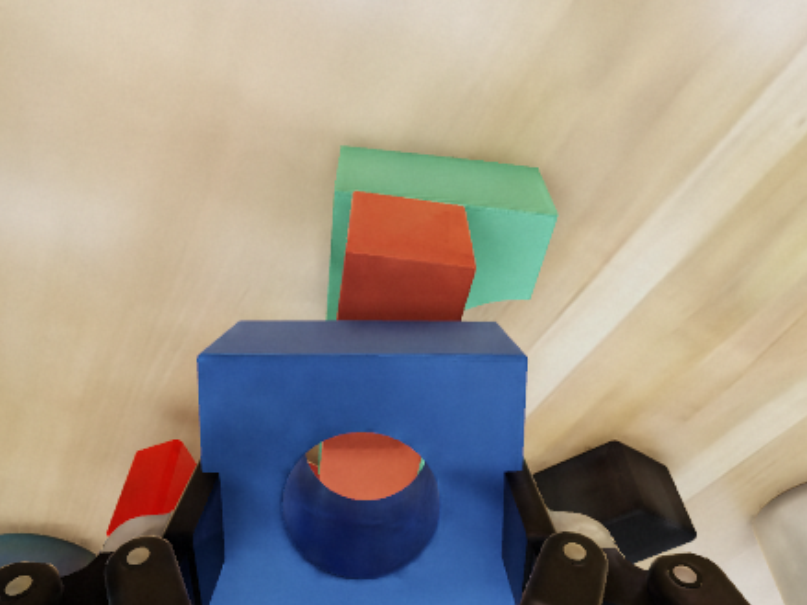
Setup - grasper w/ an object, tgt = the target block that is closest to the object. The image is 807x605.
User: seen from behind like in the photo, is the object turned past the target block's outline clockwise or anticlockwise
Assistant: anticlockwise

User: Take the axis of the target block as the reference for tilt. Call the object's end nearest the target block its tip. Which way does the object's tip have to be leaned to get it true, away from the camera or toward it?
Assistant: Toward

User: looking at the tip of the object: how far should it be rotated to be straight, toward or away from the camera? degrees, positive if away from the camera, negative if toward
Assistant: -27.4°

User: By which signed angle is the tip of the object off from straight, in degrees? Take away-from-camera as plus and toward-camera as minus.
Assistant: +27.4°

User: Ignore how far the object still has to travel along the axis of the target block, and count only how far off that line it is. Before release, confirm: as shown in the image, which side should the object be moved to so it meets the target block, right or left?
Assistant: Right

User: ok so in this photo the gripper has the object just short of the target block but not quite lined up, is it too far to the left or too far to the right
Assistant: too far to the left

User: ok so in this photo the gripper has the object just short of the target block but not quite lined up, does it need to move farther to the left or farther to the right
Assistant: farther to the right

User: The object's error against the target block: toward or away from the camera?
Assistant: Toward

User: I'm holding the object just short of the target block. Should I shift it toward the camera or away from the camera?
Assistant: I should shift it away from the camera.

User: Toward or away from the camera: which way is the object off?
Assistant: Toward the camera
